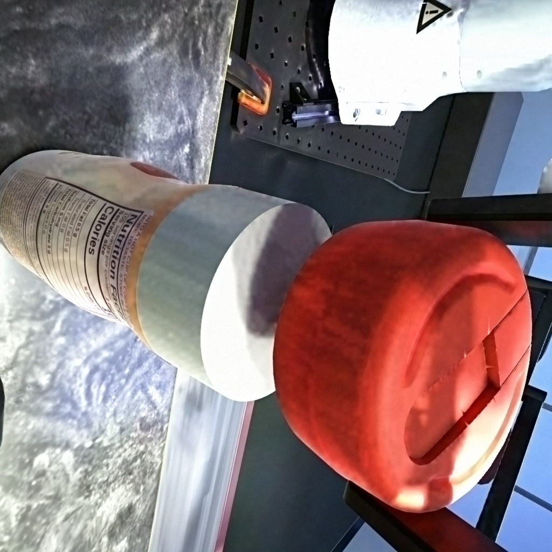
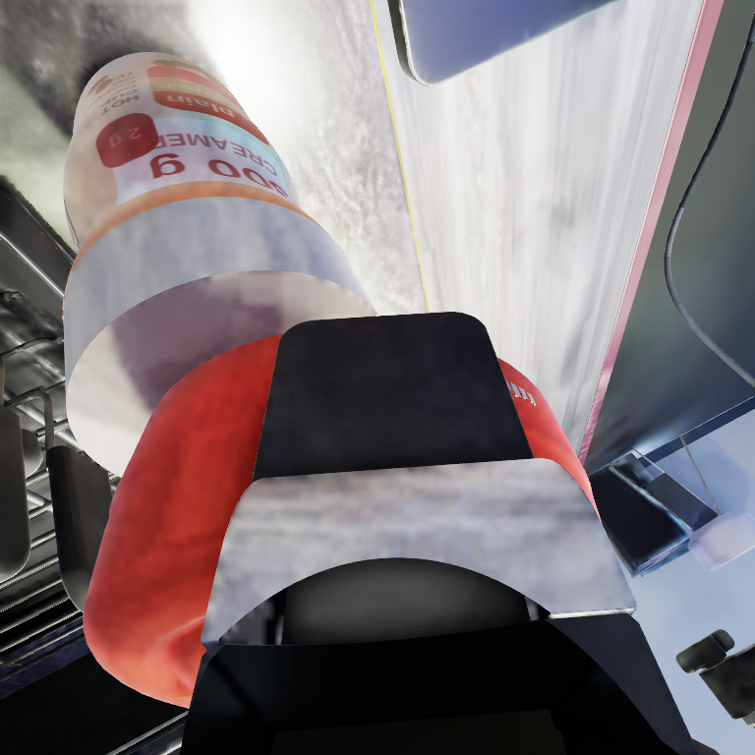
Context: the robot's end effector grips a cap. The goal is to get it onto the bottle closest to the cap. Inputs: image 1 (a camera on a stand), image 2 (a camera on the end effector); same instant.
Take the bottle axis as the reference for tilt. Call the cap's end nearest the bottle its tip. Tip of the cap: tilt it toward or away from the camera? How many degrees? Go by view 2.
Toward, 7°
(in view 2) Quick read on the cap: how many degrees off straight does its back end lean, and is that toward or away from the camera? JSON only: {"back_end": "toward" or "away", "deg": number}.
{"back_end": "toward", "deg": 7}
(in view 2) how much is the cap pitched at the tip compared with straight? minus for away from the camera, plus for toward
-7°
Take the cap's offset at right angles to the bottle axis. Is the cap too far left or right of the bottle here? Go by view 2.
right
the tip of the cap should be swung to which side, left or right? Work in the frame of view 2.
left
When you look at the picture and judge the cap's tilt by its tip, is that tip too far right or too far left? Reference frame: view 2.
The tip is too far right.
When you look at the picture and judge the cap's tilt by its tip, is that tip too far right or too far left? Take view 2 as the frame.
The tip is too far right.
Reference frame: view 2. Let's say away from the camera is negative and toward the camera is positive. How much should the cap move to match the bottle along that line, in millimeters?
+2.0 mm
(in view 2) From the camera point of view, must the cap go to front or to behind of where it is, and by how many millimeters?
To front, 2.0 mm
